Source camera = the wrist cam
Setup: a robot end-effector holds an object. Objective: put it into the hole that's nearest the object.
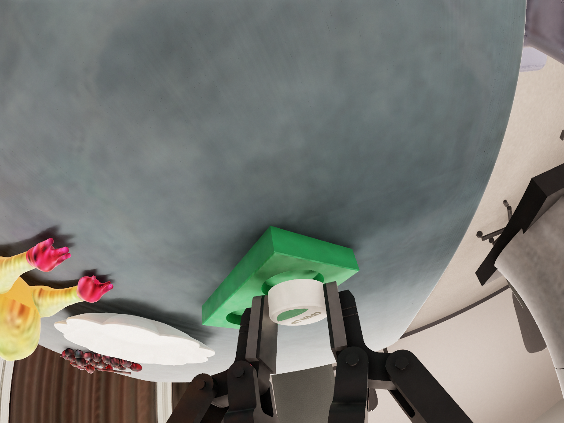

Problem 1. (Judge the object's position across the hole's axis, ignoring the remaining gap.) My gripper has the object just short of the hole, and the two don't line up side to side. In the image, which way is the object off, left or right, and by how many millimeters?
Right, 1.8 mm
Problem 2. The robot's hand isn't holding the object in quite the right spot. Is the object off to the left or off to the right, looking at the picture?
It's off to the right.
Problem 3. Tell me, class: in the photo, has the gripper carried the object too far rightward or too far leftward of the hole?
It has carried it too far rightward.
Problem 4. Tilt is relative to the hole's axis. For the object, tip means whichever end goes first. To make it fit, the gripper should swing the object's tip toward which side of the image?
Left
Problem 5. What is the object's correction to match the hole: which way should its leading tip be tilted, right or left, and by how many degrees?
Left, 5 degrees
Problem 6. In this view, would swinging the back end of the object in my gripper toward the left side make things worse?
Yes
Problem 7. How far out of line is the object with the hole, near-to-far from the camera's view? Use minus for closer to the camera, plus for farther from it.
-9.0 mm
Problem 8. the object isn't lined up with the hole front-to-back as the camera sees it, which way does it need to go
back, away from the camera
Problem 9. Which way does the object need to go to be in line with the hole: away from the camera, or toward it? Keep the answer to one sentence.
It needs to go away from the camera.
